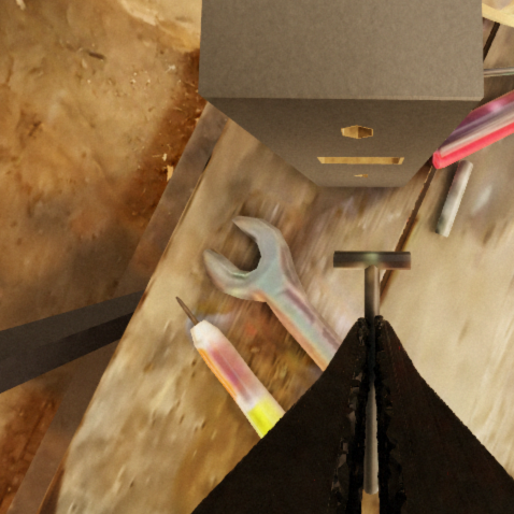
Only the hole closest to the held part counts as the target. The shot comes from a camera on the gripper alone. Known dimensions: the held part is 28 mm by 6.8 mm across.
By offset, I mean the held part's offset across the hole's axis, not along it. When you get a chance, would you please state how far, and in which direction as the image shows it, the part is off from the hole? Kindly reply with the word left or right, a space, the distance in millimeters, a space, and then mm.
right 4 mm

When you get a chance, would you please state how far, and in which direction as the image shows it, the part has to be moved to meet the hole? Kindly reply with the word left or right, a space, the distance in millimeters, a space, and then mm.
left 4 mm

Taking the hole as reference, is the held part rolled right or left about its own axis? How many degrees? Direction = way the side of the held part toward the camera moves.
left, 1°

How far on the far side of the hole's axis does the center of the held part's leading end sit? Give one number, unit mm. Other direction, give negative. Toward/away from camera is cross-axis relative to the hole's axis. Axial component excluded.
-5

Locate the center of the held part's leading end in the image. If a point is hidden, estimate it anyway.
[372, 251]

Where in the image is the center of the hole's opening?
[361, 160]

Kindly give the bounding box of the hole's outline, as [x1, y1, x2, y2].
[320, 157, 400, 163]

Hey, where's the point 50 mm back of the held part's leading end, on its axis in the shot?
[371, 393]

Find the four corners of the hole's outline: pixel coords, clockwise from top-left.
[320, 157], [400, 157], [398, 163], [324, 163]

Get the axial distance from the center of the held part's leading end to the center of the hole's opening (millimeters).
35 mm

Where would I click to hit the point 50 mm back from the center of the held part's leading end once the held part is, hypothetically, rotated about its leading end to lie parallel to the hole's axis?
[371, 390]

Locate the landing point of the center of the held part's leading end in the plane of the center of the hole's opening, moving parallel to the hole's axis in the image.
[372, 157]
